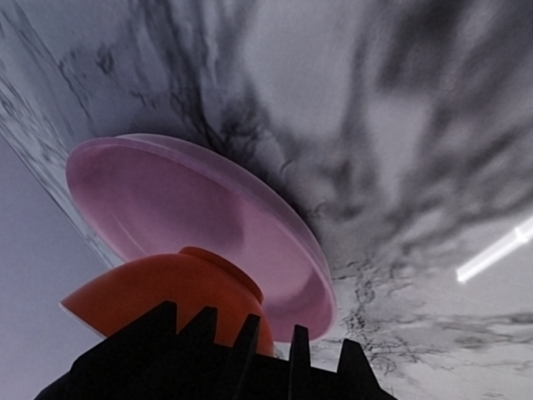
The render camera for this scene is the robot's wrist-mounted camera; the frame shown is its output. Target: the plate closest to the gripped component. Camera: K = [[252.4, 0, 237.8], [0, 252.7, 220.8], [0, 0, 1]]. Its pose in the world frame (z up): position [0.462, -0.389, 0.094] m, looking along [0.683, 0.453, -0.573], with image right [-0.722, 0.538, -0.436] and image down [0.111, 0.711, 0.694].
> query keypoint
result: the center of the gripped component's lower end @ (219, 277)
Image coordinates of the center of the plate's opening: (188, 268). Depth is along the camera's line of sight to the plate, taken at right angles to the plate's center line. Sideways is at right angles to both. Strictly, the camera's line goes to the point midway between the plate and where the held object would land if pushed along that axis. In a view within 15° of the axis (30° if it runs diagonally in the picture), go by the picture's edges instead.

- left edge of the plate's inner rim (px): (72, 195)
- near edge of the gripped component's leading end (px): (232, 263)
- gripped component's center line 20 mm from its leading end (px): (202, 306)
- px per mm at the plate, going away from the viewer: 0.5
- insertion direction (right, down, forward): [0.44, -0.69, 0.57]
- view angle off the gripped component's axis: 71°
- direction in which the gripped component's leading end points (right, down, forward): [0.47, -0.71, 0.53]
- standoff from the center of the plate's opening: 3.6 mm
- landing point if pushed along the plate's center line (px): (222, 273)
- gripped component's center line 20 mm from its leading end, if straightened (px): (203, 306)

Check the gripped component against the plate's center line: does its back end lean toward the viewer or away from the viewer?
away

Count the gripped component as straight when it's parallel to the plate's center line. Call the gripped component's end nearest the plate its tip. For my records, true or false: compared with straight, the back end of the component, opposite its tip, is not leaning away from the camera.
False

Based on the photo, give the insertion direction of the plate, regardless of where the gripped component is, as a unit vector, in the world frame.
[0.00, 0.00, -1.00]

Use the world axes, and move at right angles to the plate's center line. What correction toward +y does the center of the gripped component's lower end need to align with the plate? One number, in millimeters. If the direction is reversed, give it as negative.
-3.4

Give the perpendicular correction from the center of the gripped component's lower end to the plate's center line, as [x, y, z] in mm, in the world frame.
[32.6, -3.4, 0.0]

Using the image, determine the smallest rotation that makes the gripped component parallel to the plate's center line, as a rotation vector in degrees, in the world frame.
[1, -3, 0]

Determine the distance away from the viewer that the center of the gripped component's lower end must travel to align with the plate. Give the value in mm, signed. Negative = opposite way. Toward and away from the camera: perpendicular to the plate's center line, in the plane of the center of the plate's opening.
+25.5

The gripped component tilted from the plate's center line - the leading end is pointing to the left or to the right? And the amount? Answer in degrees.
right, 1°

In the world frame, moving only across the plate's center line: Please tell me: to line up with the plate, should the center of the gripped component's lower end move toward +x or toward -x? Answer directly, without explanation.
+x
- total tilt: 3°
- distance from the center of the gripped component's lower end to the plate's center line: 32.8 mm
